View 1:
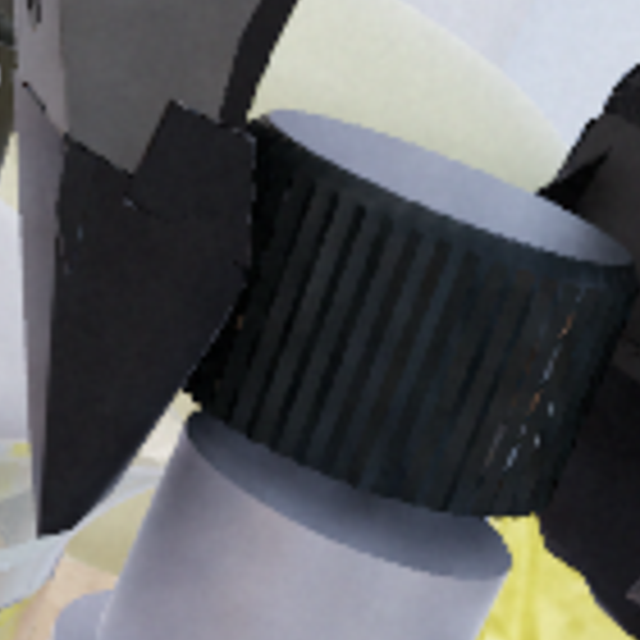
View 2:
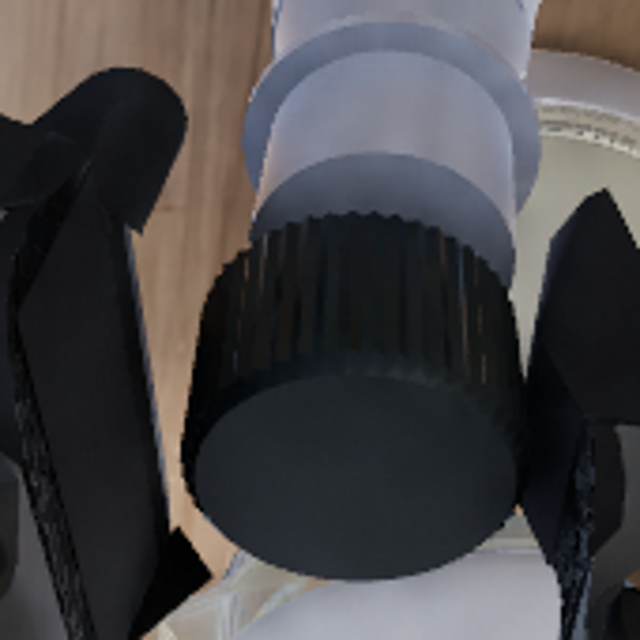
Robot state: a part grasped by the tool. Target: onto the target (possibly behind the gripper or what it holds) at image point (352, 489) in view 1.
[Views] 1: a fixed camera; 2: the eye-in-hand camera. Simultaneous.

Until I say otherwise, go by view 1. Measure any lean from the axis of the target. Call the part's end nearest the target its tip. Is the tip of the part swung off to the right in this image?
Yes.
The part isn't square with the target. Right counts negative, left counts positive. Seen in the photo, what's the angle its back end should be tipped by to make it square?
-3°
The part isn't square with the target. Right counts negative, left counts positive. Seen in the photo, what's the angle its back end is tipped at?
3°
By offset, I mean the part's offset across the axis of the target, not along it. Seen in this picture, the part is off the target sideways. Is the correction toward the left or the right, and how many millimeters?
Toward the right, 1.5 mm
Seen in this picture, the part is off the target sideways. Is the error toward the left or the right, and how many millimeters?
Toward the left, 1.5 mm
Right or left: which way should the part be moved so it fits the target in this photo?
right
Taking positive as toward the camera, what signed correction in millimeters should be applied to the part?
+7.2 mm
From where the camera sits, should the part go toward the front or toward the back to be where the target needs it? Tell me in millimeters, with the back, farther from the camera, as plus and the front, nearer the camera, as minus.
-7.2 mm
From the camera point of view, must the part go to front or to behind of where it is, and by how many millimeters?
To front, 7.2 mm
